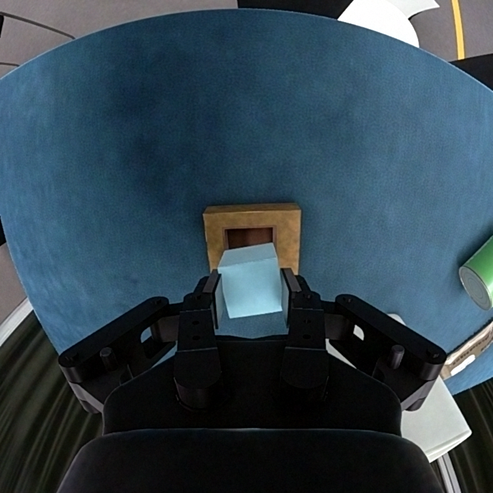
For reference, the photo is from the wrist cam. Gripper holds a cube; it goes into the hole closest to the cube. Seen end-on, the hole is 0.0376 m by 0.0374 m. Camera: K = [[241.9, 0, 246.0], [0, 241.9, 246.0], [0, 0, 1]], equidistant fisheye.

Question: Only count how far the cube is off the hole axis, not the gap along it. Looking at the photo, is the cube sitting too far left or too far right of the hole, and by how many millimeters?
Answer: Too far right, 1.8 mm

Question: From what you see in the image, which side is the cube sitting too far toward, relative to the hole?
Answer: The right

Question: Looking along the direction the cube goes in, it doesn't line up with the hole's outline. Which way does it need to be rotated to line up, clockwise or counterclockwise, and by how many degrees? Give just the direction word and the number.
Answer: clockwise 7.8

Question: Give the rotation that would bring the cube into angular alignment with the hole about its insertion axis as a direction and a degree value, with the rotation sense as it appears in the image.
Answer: clockwise 7.8 deg

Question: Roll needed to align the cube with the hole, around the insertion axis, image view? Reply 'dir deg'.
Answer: cw 7.8

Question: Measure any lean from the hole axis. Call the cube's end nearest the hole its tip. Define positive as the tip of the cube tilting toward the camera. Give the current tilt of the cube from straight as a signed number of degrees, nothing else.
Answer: -10.7

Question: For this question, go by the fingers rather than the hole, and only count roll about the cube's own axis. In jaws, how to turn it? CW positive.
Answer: +9.1°

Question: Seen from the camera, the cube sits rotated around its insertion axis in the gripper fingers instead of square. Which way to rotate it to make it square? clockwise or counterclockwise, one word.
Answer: clockwise

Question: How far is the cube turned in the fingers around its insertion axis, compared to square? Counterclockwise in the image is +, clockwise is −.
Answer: 9.1°

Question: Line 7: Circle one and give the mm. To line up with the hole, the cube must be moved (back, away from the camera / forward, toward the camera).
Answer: Forward, toward the camera, 8.1 mm

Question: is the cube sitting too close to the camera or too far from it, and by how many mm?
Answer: too far from the camera, 8.1 mm
